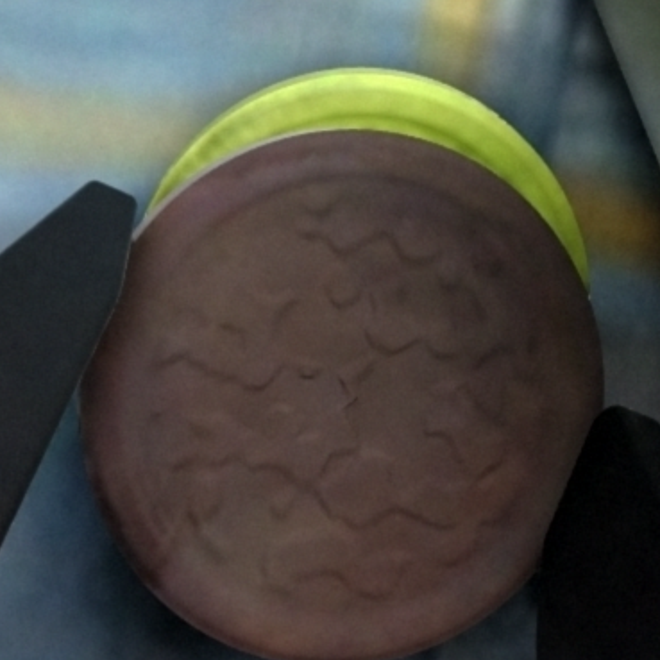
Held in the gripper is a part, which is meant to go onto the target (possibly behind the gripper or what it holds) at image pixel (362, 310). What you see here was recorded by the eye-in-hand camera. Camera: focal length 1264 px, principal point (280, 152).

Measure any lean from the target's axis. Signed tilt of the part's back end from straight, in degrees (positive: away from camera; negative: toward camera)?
-8°
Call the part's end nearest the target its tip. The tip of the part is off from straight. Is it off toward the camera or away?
away
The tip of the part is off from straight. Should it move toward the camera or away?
toward
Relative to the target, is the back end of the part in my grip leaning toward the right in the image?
Yes
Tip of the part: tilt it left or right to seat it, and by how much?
Right by 12°
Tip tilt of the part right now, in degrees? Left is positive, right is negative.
+12°
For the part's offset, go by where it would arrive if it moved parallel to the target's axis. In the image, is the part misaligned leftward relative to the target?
Yes
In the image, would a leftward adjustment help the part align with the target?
No
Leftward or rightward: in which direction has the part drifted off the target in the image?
Leftward
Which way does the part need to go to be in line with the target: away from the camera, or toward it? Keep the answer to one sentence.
It needs to go toward the camera.
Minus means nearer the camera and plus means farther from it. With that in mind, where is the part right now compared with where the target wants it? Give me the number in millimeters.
+2 mm
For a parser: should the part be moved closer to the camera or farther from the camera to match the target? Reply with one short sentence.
It should be moved closer to the camera.
